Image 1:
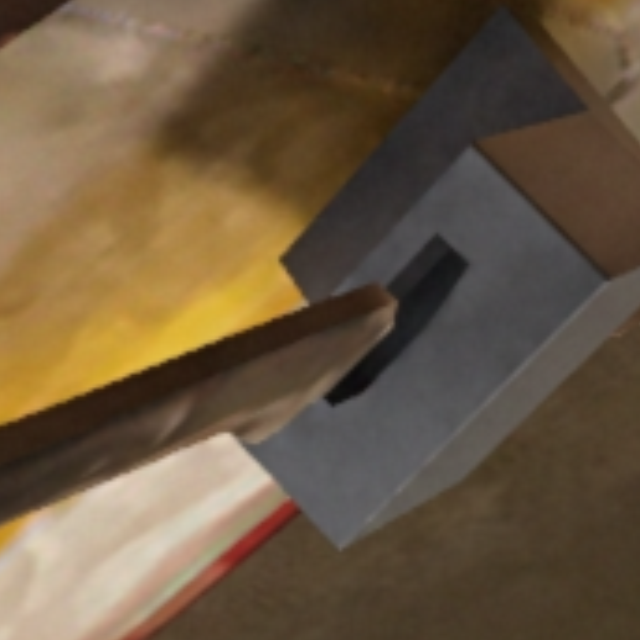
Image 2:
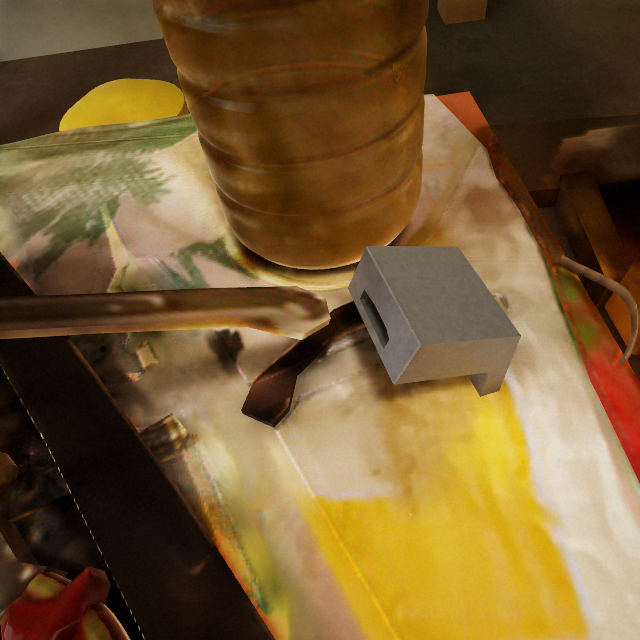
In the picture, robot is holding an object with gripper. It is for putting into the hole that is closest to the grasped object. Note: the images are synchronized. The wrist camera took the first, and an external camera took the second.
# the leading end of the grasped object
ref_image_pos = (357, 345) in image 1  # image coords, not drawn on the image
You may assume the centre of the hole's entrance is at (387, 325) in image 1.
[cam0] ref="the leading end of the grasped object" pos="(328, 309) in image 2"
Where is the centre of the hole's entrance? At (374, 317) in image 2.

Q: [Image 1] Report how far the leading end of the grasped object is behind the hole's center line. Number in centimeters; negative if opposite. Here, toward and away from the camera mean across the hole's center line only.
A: -0.28
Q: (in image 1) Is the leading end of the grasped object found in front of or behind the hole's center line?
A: In front
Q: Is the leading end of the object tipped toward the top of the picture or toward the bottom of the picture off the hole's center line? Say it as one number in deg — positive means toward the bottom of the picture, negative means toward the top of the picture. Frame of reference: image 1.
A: 0
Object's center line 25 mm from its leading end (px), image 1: (234, 398)
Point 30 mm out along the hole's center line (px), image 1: (251, 381)
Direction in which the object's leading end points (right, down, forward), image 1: [0.53, -0.22, 0.82]
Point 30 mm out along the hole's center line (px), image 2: (275, 323)
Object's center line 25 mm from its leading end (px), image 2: (240, 314)
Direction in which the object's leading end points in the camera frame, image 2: [0.91, -0.06, 0.41]
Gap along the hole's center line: 1.42 cm
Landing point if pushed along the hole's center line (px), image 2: (373, 307)
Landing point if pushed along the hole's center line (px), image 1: (417, 320)
